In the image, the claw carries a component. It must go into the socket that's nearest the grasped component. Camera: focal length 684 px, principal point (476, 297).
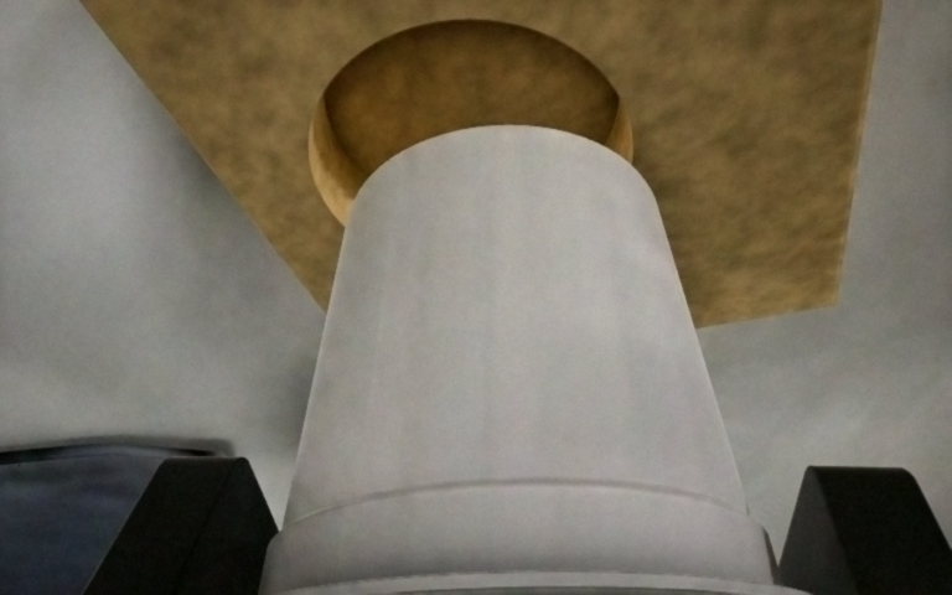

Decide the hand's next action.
Swing the component's tail end 6° toward the viewer, pivoting on its leading end. Move the component 4.0 mm to the left and 3.2 mm away from the viewer. Then push it straight in.

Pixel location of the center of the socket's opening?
(470, 170)

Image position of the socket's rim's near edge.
(466, 19)

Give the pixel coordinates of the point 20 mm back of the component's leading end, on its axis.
(507, 384)

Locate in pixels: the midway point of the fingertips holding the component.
(519, 509)

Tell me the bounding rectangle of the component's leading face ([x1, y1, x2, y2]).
[347, 118, 657, 316]

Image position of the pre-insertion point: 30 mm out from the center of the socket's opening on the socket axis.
(468, 346)

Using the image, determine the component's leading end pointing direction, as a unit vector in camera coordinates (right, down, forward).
[-0.01, -0.83, 0.55]

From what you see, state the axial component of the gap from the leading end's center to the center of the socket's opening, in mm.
15.9

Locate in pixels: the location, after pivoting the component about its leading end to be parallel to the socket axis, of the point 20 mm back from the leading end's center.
(505, 375)

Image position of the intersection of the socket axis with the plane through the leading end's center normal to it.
(469, 254)

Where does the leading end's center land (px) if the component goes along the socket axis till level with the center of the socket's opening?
(499, 151)
